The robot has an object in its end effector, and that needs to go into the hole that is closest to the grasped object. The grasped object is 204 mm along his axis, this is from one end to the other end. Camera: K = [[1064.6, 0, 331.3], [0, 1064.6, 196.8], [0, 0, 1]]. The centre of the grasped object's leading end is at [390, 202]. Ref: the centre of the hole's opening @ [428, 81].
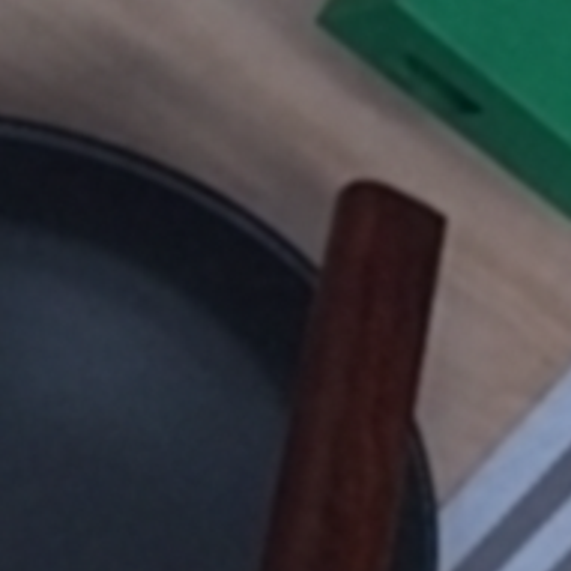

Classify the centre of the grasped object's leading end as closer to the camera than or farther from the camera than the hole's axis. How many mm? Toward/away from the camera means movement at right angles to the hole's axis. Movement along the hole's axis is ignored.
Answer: 1.1 mm farther

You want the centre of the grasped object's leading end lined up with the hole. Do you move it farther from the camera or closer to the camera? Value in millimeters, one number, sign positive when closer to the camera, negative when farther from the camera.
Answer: 1.1

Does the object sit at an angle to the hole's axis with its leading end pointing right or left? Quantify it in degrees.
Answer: 16 degrees left

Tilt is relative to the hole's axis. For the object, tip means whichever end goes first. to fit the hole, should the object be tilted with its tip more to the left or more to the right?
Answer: right

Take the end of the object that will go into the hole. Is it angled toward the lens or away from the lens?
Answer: Away from the lens

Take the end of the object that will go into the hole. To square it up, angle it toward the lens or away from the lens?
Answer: Toward the lens

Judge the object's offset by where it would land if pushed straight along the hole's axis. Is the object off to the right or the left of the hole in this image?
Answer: The right

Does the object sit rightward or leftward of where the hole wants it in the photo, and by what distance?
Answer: Rightward, 4.4 mm

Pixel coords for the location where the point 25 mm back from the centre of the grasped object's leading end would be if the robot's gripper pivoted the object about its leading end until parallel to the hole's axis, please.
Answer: [305, 345]

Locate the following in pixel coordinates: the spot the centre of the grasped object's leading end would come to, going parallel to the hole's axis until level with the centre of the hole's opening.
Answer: [451, 98]
